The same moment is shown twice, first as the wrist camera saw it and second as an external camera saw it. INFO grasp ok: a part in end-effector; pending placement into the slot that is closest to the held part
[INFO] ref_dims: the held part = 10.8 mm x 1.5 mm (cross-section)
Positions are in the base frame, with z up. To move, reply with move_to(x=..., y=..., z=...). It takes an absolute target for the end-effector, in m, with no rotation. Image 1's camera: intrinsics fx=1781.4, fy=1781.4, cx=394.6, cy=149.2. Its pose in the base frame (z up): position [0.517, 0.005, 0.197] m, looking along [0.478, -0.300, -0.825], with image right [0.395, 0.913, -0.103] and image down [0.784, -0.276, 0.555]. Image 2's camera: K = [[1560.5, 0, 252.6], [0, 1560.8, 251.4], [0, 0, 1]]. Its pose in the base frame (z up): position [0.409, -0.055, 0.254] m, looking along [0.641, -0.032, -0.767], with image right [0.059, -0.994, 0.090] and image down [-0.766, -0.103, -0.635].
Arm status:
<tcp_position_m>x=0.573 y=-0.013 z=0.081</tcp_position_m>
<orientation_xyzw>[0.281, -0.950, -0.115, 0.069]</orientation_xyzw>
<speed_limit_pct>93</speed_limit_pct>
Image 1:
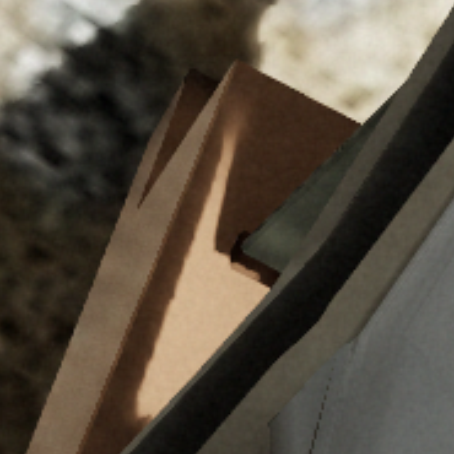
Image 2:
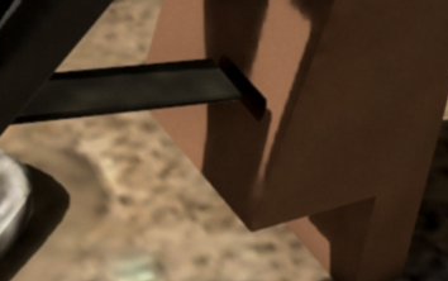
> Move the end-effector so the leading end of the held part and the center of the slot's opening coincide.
move_to(x=0.578, y=-0.016, z=0.074)
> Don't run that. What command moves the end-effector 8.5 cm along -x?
move_to(x=0.488, y=-0.013, z=0.081)
